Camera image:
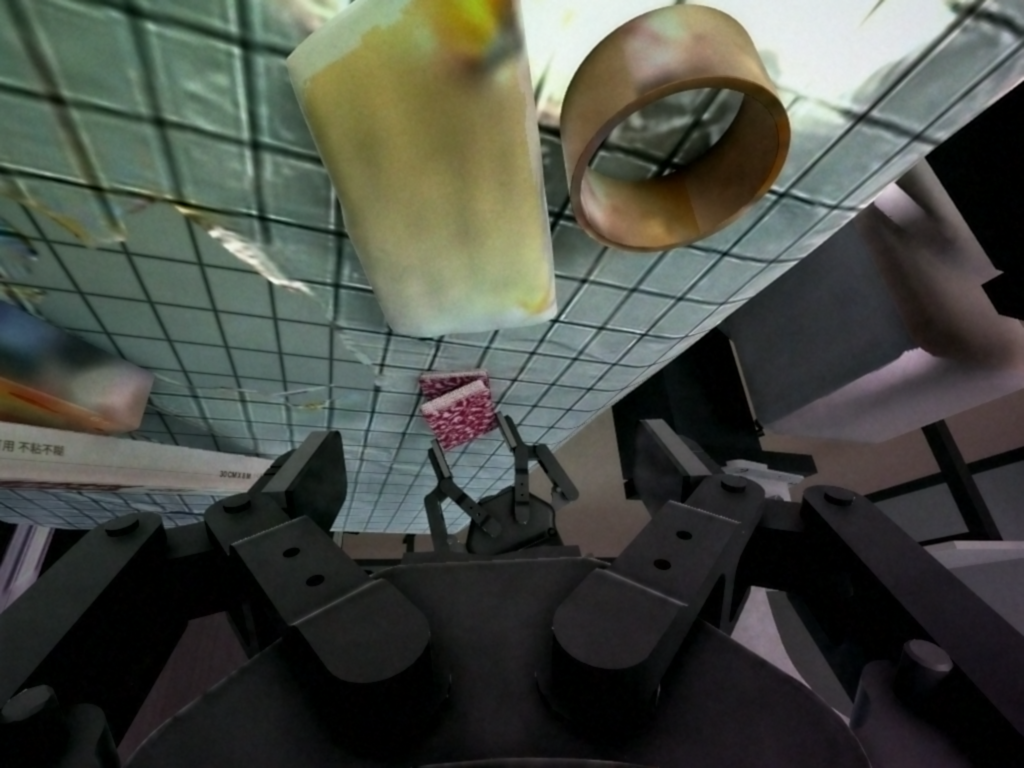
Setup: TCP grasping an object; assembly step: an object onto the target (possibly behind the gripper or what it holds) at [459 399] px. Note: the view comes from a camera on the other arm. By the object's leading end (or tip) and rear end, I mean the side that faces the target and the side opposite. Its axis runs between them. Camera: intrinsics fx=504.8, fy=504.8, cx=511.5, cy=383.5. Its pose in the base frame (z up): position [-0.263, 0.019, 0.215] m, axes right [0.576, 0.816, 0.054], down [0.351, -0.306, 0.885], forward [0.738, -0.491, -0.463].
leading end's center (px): (459, 413)
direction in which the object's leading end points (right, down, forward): [-0.41, -0.79, 0.45]
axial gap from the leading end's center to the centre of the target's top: 14.1 mm
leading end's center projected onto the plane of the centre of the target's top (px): (459, 399)

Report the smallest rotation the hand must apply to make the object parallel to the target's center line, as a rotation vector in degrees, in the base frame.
[18, -11, 0]

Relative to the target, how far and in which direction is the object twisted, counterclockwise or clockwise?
It's twisted 2° counterclockwise.

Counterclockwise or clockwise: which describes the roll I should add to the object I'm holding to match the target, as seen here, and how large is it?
Clockwise, 2°.

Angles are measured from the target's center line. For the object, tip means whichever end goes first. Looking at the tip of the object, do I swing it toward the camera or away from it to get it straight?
Toward

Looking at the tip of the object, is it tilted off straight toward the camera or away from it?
Away

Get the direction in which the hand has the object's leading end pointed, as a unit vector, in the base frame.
[-0.19, -0.31, -0.93]

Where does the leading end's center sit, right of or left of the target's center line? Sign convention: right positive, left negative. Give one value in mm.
0.4

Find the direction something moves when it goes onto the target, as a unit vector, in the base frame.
[0.00, 0.00, -1.00]
